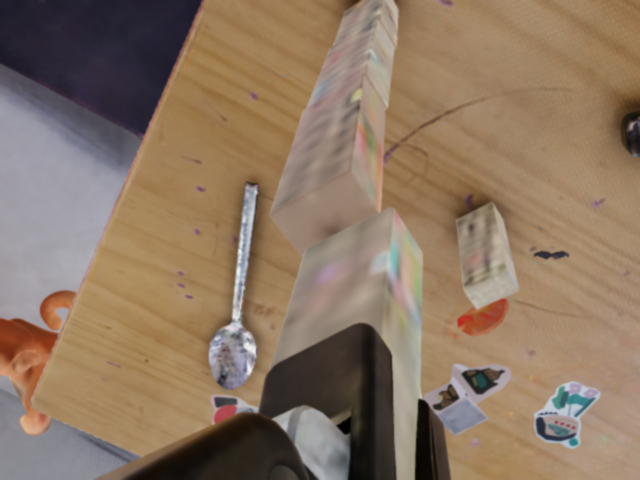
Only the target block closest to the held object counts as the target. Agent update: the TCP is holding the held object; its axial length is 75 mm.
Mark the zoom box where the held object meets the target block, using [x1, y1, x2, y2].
[220, 80, 580, 440]
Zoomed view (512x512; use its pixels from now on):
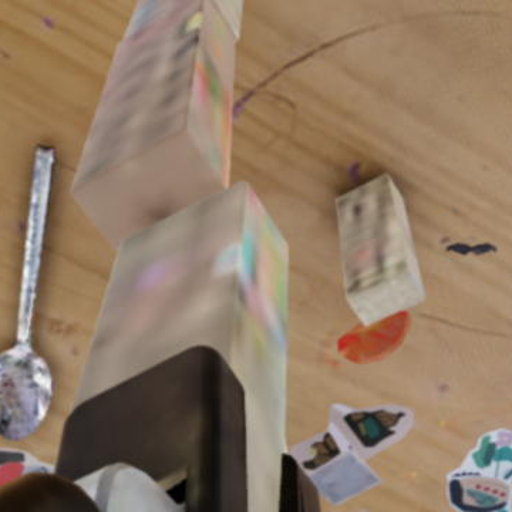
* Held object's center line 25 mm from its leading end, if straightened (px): [195, 332]

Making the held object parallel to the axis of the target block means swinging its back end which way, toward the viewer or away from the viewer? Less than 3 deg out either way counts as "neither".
neither
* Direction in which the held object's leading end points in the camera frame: [0.13, -0.52, 0.85]
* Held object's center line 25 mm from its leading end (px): [191, 331]

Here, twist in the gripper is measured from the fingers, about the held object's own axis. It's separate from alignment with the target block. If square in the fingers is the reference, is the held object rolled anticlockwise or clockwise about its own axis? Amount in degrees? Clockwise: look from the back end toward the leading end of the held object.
0 deg
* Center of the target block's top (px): [148, 193]
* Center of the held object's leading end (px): [204, 242]

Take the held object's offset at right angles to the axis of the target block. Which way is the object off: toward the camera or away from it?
Away from the camera, 2.2 mm.

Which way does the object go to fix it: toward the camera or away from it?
Toward the camera, 2.2 mm.

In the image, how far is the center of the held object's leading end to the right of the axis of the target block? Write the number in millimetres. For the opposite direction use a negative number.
10.9

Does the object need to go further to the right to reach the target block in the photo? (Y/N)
N
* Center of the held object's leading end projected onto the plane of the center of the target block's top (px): [207, 212]
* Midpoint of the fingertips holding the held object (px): [193, 447]
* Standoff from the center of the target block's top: 10.0 mm
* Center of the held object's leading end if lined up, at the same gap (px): [142, 222]

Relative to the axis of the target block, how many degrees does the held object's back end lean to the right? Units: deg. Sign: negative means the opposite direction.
-1

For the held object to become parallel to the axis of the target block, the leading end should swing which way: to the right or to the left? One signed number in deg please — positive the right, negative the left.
-1
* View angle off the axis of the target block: 30 deg
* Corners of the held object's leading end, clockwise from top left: [120, 239], [245, 177], [289, 246], [165, 302]
